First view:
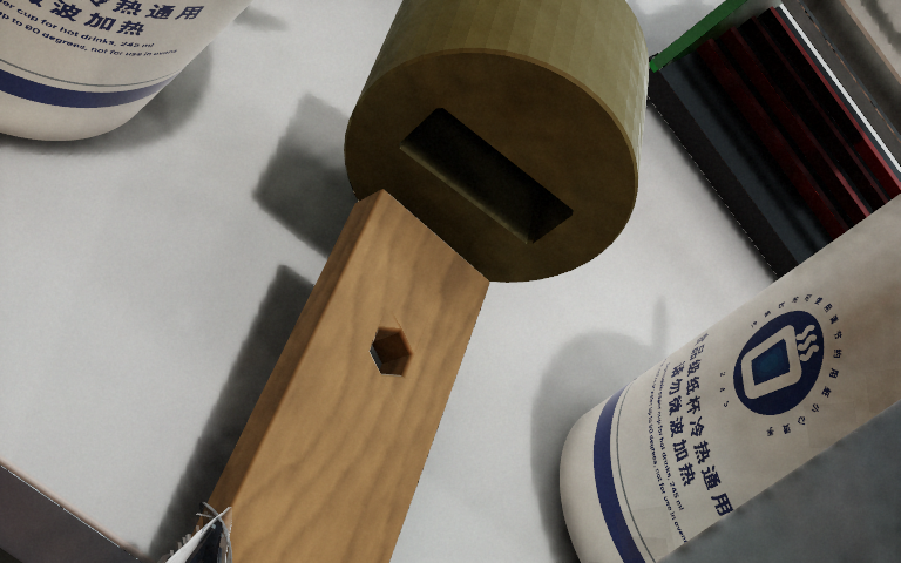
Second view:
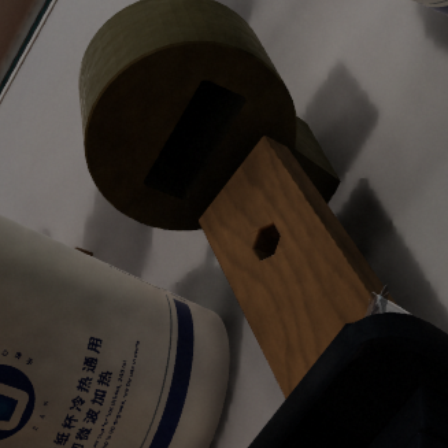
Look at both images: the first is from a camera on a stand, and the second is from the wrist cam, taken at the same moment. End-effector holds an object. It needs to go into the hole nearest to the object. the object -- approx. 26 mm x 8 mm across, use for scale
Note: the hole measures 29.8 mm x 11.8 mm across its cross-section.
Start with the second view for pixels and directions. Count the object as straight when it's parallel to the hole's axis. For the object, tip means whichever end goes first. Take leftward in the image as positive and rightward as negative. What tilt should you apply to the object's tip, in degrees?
-6°

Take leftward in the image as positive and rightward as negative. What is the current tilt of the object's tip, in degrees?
6°

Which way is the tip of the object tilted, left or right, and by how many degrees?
Left, 6 degrees

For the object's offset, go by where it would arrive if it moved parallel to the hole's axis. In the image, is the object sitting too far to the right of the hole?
Yes

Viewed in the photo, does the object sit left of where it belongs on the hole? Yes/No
No

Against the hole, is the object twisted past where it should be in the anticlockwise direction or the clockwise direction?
clockwise

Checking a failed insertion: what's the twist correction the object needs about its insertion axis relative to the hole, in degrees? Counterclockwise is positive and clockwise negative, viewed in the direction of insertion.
7°

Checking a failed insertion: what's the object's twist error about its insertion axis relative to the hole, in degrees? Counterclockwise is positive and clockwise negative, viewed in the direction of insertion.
-7°

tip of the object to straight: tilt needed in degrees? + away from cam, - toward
+7°

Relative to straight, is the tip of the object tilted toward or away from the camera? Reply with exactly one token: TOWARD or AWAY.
TOWARD

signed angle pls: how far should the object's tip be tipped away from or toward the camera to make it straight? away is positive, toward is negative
+7°

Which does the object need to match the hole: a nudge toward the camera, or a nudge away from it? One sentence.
It needs a nudge toward the camera.

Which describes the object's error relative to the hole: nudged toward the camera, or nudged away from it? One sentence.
It's nudged away from the camera.

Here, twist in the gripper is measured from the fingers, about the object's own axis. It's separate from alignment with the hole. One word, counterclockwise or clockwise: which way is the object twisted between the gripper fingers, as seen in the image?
clockwise

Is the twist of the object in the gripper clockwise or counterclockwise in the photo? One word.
clockwise

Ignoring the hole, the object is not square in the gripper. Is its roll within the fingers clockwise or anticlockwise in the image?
Clockwise
